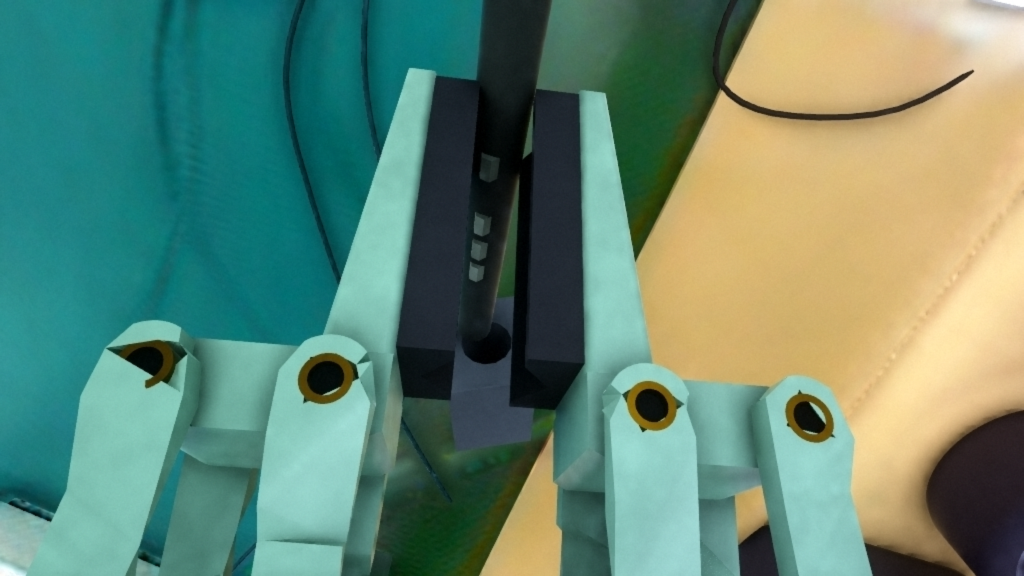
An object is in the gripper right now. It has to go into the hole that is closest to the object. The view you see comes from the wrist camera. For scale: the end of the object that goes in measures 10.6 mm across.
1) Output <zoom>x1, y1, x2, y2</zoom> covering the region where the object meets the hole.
<zoom>400, 240, 550, 390</zoom>
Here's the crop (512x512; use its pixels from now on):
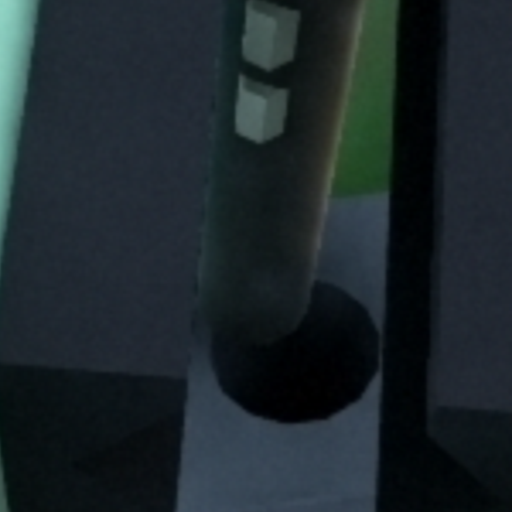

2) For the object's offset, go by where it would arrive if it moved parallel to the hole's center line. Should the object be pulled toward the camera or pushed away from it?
pulled

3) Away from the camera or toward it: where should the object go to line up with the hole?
Toward it

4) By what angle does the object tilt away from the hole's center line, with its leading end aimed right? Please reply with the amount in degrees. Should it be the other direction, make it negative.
-5.4

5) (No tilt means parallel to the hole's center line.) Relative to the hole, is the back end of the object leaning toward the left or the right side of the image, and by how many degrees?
Toward the right side, 5.4 degrees

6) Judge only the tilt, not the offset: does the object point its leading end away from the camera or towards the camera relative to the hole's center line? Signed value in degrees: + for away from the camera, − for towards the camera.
6.4

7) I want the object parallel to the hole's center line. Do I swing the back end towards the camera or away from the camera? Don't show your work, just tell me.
Away
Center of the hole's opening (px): [295, 348]
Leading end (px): [250, 301]
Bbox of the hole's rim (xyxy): [208, 277, 380, 423]
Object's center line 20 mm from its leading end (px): [265, 187]
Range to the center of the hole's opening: 17.7 cm
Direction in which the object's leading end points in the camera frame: [-0.12, 0.52, 0.84]
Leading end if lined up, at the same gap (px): [295, 344]
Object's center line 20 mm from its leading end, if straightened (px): [241, 166]
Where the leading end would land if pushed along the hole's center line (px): [250, 306]
